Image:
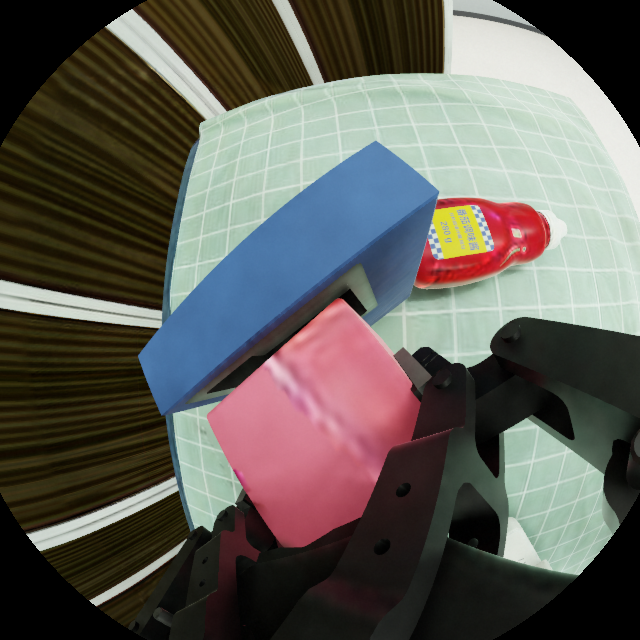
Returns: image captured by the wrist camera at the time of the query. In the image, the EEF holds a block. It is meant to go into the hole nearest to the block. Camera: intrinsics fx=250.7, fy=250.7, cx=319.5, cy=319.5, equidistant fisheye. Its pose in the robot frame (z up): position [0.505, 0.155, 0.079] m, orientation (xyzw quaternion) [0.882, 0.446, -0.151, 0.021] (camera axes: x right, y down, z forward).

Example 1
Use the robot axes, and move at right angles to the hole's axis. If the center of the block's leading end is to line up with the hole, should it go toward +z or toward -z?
-z

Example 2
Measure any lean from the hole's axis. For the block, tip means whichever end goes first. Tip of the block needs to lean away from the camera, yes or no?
No

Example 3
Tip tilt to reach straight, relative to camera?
11° toward the camera.

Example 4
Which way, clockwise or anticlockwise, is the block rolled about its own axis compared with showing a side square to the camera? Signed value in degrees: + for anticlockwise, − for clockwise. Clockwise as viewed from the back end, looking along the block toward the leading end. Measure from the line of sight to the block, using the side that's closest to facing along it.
20

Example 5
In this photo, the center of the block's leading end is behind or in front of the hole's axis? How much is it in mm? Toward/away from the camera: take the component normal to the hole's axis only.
Hard to tell from this view: somewhere between 12.0 mm in front and 1.0 mm in front. A closer look or another angle would help.

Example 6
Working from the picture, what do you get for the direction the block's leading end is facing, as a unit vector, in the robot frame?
[-0.98, -0.07, -0.18]

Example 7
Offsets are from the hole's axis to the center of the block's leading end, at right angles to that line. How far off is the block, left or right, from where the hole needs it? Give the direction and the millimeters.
4.5 mm left

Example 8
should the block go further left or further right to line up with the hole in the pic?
further right

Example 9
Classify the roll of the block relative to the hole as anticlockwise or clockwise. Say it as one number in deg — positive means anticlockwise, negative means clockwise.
0

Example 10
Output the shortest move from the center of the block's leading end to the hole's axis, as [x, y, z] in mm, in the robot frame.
[0.0, 3.0, -5.1]
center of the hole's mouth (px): (300, 346)
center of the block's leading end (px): (304, 370)
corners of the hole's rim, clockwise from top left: (204, 394), (345, 282), (367, 311), (278, 377)
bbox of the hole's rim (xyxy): [204, 282, 367, 394]
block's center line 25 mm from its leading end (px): (335, 414)
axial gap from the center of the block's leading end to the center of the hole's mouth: 11.5 mm
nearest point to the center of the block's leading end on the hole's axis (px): (313, 365)
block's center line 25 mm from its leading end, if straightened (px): (334, 414)
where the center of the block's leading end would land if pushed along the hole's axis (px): (291, 349)
